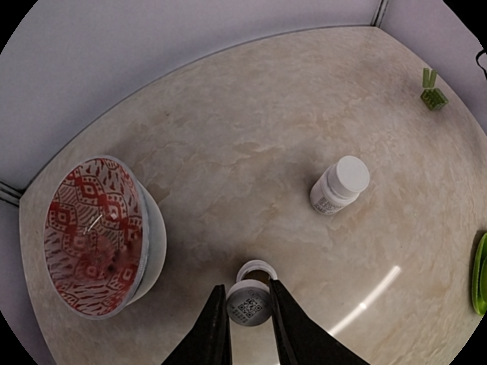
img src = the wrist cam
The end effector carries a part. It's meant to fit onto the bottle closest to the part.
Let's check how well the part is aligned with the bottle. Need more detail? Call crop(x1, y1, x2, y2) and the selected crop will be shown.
crop(190, 260, 290, 360)
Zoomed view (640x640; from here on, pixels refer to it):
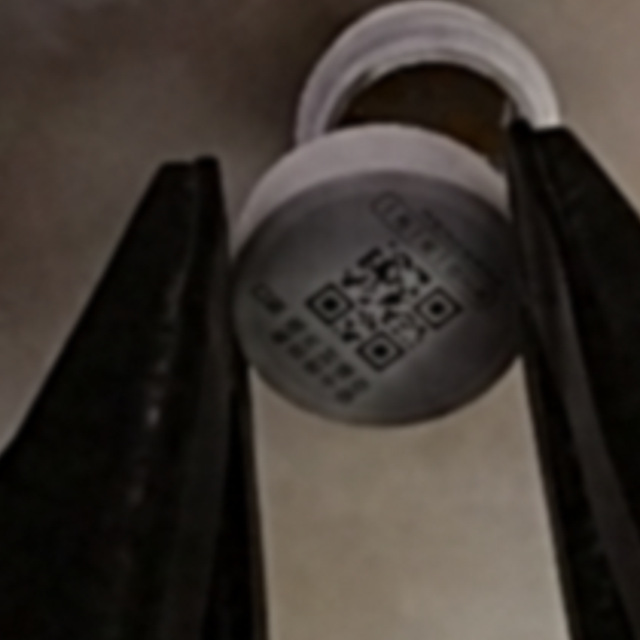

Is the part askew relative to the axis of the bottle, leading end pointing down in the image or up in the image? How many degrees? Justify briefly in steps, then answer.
Leading end at (381, 256)
10 mm back along its center line: (383, 300)
If it were straight, that would be at (378, 283)
The difference has a component of 17.6 px down in the image
At about 10.99 px/mm, that's 17.6 / 10.99 = 1.6 mm
Its back end leans asin(1.6 / 10) = 9° that way, so its leading end points up in the image
Answer: up, 9 degrees

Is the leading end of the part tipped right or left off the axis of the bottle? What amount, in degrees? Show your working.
Leading end at (381, 256)
10 mm back along its center line: (383, 300)
If it were straight, that would be at (378, 283)
The difference has a component of 4.7 px right
At about 12.24 px/mm, that's 4.7 / 12.24 = 0.4 mm
Its back end leans asin(0.4 / 10) = 2° that way, so its leading end points left
Answer: left, 2 degrees

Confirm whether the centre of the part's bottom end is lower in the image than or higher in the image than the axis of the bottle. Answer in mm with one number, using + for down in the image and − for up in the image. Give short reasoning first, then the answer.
Leading end at (381, 256), bottle at (432, 157)
Gap along the axis ≈ 9.4 mm
Pushed straight on, it lands at (382, 234)
Its miss has a component of 76.8 px down in the image
Scale that way ≈ 9.6 px/mm
Offset = 76.8 / 9.6 = 8.0 mm
Answer: 8.0

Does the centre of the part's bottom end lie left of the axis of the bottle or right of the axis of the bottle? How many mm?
left, 4.8 mm

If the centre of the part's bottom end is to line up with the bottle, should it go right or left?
right

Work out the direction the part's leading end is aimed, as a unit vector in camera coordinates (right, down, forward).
[0.01, 0.22, 0.98]

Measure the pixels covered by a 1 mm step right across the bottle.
10.3
